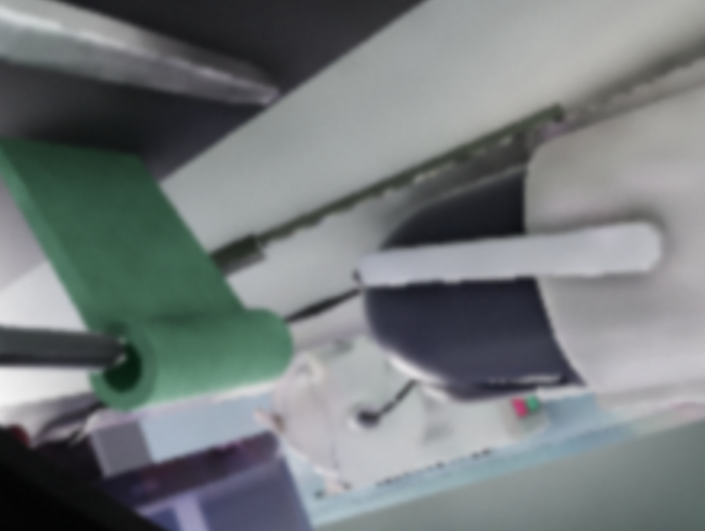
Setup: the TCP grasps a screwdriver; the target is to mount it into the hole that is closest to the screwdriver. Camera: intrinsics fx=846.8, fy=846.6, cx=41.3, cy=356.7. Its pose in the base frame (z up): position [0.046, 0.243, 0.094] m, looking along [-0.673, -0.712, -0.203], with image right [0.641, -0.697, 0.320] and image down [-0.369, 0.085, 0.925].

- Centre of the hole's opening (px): [120, 366]
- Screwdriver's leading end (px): [115, 352]
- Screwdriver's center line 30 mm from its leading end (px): [16, 348]
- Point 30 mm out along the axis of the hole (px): [22, 380]
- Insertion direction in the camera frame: [0.70, -0.09, 0.71]
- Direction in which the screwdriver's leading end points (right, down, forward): [0.69, 0.02, 0.73]
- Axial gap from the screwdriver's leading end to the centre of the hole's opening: 1.9 mm
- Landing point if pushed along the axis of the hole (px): [120, 351]
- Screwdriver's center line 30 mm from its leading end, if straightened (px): [14, 365]

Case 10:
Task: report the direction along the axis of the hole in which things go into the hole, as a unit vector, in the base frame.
[0.00, -1.00, 0.00]

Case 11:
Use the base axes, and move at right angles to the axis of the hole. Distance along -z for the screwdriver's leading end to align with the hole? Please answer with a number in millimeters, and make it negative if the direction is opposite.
-2.9

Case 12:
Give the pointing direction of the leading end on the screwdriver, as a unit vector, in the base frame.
[-0.05, -0.99, 0.09]

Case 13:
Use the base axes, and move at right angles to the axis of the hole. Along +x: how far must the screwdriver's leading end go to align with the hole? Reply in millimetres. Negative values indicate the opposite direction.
-1.4

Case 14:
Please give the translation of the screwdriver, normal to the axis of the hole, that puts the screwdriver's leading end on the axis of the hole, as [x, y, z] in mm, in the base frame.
[-1.4, 0.0, 2.9]
